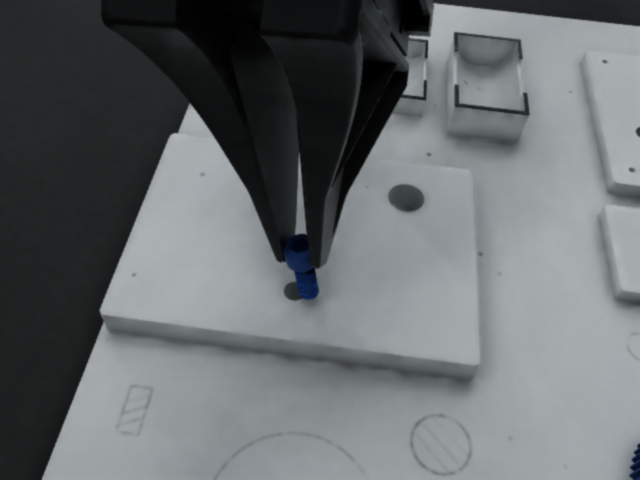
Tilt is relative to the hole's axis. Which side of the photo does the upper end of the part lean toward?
The left.

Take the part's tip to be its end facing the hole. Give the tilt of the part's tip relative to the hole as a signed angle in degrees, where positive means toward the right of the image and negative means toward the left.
+9.2°

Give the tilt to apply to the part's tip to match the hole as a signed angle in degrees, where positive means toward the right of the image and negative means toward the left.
-9.2°

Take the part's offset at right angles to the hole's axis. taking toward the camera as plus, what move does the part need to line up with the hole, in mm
-2 mm

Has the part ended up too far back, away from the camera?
No

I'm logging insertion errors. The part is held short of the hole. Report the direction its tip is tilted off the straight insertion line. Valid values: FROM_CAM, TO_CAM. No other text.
TO_CAM

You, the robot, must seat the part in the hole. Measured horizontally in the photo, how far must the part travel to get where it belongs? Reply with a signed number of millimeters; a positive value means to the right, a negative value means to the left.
-6 mm

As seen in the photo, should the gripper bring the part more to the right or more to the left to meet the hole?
It should bring it more to the left.

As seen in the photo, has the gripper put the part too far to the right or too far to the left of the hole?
It has put it too far to the right.
